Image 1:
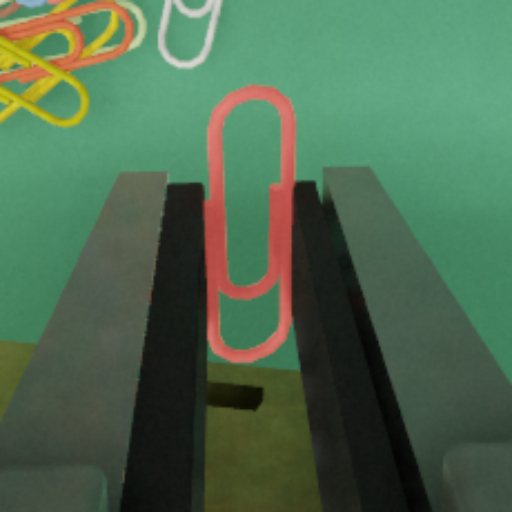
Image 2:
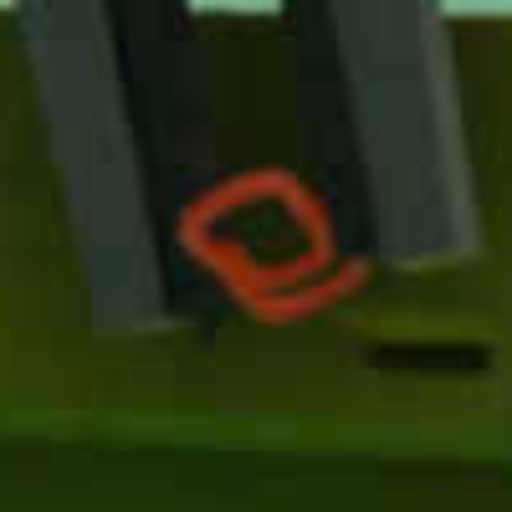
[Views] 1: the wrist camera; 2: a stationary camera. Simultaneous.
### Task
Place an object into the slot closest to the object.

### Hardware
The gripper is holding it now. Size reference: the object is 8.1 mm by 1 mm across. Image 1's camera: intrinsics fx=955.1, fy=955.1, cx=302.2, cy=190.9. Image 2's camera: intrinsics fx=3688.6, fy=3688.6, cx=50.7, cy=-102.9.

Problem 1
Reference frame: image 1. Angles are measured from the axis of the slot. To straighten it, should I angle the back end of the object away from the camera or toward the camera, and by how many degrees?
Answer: Away from the camera, 5.3 degrees
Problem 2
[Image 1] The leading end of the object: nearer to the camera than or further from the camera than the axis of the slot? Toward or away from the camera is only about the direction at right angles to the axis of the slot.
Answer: Nearer
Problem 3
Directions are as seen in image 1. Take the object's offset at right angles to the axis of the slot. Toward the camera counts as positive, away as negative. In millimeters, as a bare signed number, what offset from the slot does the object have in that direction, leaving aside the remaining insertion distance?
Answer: 3.0
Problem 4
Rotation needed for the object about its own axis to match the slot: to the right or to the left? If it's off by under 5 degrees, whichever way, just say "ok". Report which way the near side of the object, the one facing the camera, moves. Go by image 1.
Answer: Left
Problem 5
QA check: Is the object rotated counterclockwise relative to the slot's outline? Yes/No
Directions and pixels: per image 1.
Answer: Yes
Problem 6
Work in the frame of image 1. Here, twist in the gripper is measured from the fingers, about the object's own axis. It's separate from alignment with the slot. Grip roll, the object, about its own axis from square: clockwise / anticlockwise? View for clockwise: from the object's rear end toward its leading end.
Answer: Anticlockwise
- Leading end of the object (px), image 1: (250, 360)
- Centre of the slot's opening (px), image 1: (209, 393)
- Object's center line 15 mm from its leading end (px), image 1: (248, 224)
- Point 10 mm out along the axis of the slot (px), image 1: (205, 306)
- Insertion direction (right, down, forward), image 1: [-0.01, 0.90, 0.44]
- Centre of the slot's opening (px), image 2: (408, 342)
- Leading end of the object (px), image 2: (323, 297)
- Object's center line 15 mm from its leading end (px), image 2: (275, 242)
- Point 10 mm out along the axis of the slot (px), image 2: (384, 324)
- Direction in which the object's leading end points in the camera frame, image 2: [0.25, 0.31, 0.92]
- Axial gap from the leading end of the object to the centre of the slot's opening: 5.9 mm
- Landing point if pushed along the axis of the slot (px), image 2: (338, 308)
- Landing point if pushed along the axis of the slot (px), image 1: (251, 411)
